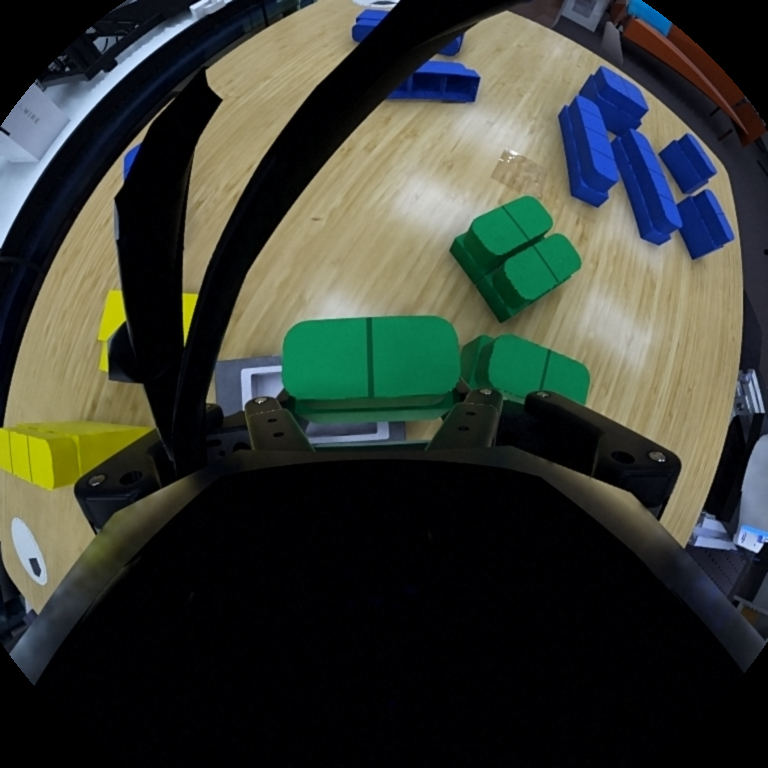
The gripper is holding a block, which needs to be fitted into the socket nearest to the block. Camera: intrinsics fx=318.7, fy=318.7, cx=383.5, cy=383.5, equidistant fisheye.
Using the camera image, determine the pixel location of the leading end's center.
[374, 391]

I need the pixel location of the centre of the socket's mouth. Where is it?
[311, 403]

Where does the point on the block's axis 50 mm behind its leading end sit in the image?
[371, 362]

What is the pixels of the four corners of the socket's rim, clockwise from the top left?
[250, 373], [373, 364], [377, 433], [254, 439]

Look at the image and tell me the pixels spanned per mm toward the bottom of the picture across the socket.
1.9

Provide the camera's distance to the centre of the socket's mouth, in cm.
17.0 cm

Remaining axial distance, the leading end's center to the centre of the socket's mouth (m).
Unclear when looking along the axis: probably 0.0030 to 0.0210 m. A look from the side would help.

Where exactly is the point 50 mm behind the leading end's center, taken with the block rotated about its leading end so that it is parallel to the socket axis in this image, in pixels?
[374, 387]

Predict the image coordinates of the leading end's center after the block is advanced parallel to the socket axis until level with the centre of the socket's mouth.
[374, 391]

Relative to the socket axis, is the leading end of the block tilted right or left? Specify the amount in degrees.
right, 1°

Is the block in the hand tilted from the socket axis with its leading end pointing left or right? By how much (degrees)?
right, 1°

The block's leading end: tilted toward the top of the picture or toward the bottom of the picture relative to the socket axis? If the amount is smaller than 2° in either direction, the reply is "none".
down

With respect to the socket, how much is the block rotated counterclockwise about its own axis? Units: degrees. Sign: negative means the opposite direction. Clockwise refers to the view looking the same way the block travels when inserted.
-2

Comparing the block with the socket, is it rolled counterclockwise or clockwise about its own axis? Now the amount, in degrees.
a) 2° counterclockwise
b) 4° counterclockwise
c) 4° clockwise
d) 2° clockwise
d

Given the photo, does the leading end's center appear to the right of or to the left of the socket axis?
right

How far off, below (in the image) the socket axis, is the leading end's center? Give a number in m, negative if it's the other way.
-0.0063

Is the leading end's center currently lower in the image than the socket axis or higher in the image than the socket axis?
higher
